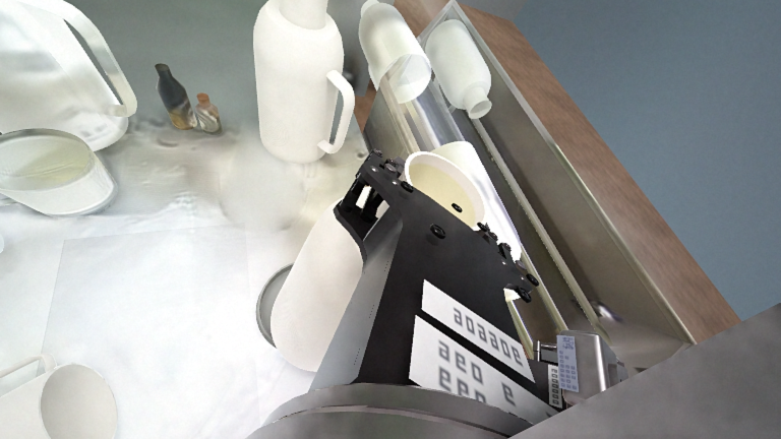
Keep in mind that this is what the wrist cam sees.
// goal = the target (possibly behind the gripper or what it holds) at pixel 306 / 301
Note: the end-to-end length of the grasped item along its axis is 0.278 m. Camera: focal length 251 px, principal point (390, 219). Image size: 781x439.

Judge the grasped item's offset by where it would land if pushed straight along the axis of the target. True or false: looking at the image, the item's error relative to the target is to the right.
True
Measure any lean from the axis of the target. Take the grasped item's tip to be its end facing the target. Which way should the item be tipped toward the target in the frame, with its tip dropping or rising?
rising
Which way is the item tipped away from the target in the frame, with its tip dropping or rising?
dropping
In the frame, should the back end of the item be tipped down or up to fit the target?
down
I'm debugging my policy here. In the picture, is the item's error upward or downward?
Downward
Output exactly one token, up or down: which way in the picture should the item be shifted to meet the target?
up
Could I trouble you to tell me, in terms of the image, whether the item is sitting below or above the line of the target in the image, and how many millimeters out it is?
Below, 20.7 mm
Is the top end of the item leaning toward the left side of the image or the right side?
Right side
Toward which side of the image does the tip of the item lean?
Left
